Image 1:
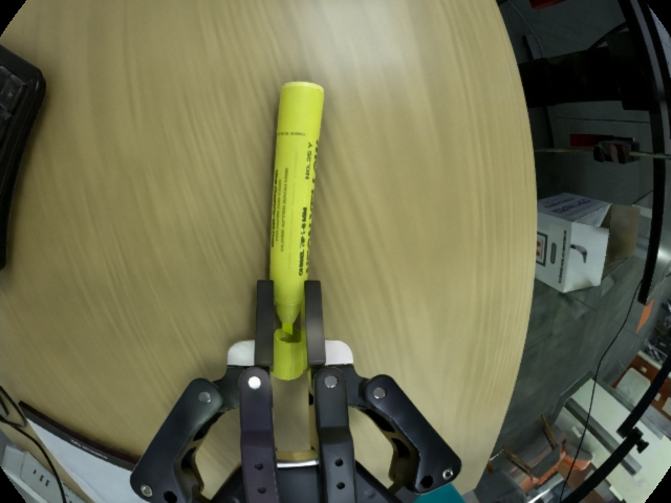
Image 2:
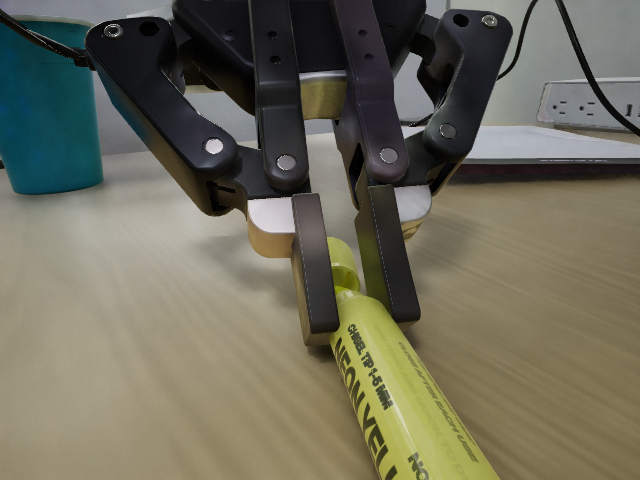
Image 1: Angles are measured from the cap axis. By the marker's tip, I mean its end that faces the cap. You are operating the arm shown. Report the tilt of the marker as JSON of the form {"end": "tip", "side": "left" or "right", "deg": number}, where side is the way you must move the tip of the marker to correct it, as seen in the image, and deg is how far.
{"end": "tip", "side": "left", "deg": 4}
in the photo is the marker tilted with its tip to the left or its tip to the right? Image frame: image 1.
right
